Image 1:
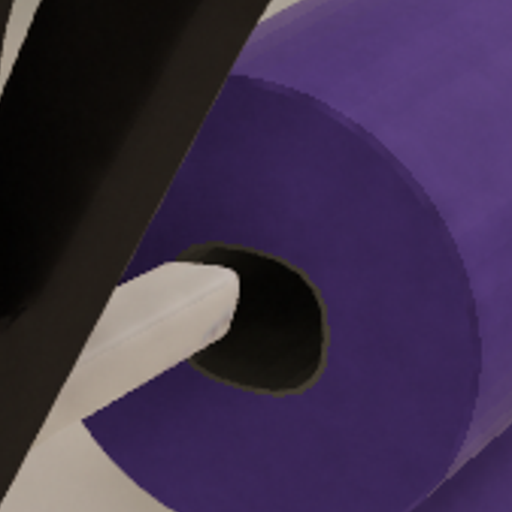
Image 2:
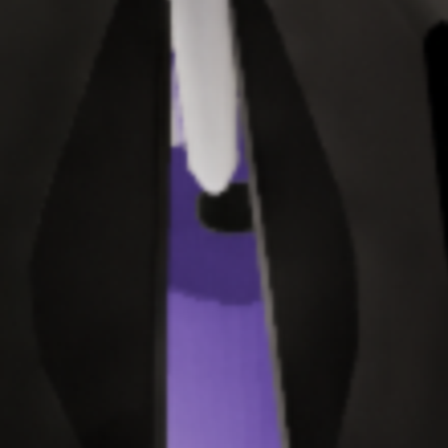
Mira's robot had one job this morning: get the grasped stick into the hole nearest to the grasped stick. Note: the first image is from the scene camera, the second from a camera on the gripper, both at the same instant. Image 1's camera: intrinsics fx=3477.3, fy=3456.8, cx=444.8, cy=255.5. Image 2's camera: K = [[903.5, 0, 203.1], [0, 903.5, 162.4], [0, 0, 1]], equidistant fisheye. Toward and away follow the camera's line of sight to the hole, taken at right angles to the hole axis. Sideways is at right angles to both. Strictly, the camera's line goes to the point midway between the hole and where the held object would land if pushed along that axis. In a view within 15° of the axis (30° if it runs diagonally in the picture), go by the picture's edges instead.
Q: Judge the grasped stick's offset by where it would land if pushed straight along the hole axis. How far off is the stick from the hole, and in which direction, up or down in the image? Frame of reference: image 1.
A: 2.6 mm up

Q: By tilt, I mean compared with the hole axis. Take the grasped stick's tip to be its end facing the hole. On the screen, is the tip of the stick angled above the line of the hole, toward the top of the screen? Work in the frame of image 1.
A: No

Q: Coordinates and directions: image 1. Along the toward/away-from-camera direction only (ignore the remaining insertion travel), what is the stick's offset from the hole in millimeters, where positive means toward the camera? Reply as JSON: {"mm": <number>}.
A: {"mm": 6.9}

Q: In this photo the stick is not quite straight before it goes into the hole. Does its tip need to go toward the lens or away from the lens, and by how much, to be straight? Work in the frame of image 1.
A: Toward the lens, 3.1°
